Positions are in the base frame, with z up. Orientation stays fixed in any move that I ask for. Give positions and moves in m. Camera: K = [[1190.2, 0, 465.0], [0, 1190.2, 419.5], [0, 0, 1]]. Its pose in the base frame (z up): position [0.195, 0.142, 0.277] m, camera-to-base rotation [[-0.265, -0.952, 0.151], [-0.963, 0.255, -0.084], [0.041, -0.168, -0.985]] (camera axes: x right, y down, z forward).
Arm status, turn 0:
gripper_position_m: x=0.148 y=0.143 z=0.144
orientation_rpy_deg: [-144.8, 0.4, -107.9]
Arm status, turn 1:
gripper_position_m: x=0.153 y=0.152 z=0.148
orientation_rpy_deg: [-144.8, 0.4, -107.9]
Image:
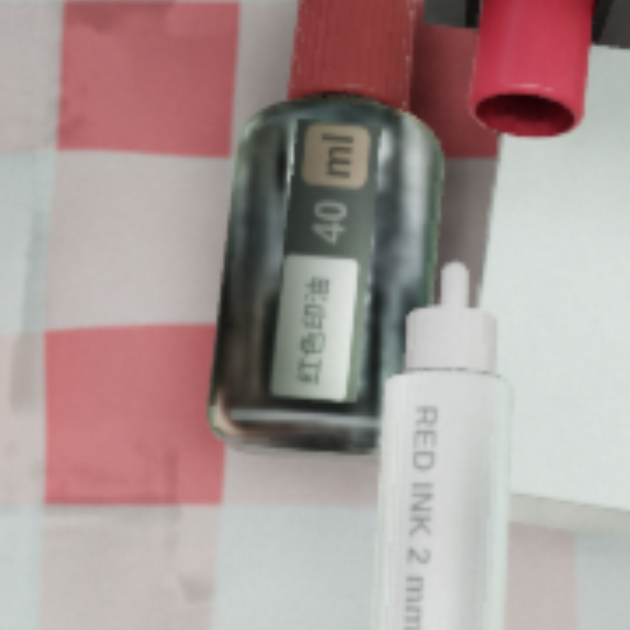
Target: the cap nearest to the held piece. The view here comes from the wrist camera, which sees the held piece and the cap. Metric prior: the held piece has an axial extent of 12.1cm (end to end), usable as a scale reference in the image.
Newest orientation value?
[-144.8, 0.4, -107.9]
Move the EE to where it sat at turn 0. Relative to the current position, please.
x=-0.005 y=-0.009 z=-0.004
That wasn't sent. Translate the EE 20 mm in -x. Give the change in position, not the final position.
x=-0.020 y=0.000 z=0.000
